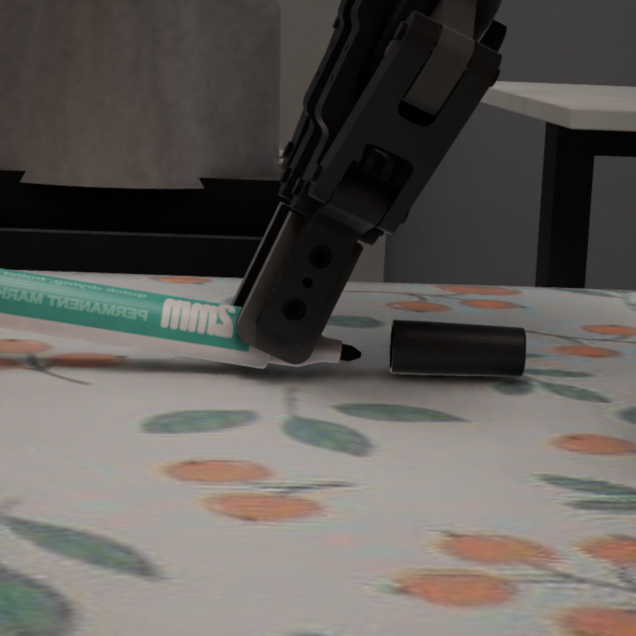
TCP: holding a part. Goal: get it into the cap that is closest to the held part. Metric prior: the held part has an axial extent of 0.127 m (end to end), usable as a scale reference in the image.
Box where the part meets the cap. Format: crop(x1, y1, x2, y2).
crop(280, 300, 400, 420)
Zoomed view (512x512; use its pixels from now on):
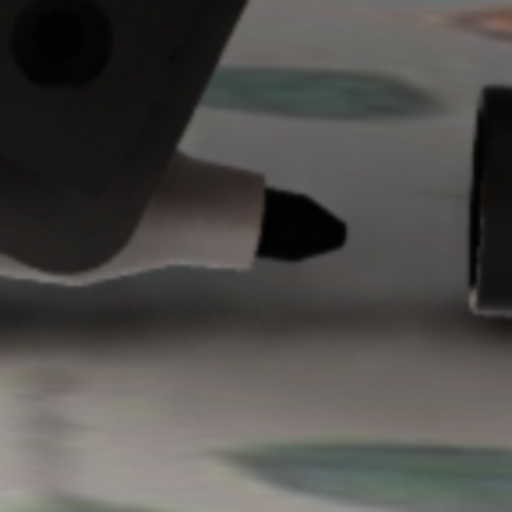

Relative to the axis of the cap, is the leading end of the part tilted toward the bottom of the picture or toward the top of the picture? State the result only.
Down

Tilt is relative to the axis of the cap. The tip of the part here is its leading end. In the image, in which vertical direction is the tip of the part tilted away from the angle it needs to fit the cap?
Down

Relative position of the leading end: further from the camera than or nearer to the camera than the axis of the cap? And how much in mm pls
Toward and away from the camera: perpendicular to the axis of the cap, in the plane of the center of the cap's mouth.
Can't tell exactly from this view: somewhere between 11 mm nearer and 6 mm further. A closer look or another angle would help.

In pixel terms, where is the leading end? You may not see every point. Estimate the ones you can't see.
(344, 235)

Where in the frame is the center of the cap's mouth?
(476, 199)

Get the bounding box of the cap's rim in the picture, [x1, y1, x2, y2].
[469, 102, 484, 296]

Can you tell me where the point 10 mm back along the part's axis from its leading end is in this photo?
(196, 212)

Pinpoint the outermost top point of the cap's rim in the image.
(480, 102)

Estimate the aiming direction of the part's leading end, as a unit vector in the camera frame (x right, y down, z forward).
[0.98, 0.16, 0.11]

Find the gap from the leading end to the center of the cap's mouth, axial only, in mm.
9

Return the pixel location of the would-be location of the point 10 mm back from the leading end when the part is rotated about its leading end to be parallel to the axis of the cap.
(193, 229)

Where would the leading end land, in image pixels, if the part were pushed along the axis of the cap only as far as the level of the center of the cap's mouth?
(476, 241)
